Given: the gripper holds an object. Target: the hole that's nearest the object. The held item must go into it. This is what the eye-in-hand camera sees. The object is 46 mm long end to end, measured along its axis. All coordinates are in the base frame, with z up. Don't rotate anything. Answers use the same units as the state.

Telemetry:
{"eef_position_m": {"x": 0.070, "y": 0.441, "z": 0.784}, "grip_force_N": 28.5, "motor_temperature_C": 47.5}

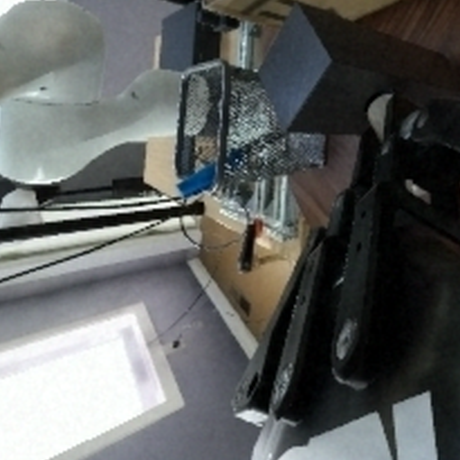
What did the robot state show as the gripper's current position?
{"x": 0.070, "y": 0.441, "z": 0.784}

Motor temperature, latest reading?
47.5 C
